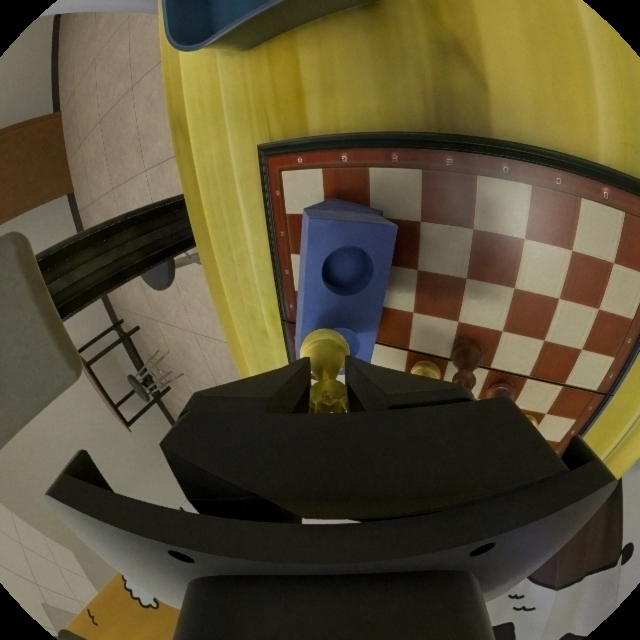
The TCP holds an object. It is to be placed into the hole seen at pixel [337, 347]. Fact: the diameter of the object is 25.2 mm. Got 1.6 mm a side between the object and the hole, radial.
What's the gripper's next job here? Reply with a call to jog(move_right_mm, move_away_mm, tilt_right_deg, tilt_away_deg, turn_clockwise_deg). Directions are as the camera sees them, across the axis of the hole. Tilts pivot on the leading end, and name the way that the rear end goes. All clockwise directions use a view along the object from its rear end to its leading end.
jog(7.0, 16.6, 6, -1, 0)
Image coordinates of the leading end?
(324, 346)
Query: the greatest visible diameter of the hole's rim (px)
47
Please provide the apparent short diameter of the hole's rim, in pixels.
37
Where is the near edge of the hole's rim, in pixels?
(332, 328)
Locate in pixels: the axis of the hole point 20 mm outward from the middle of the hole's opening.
(344, 368)
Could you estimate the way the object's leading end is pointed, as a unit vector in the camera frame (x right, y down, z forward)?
[-0.04, -0.54, 0.84]
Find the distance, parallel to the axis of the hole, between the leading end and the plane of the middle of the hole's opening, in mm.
17.0 mm
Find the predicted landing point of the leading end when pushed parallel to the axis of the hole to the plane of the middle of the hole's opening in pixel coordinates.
(319, 329)
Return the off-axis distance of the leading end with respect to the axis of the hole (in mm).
18.0
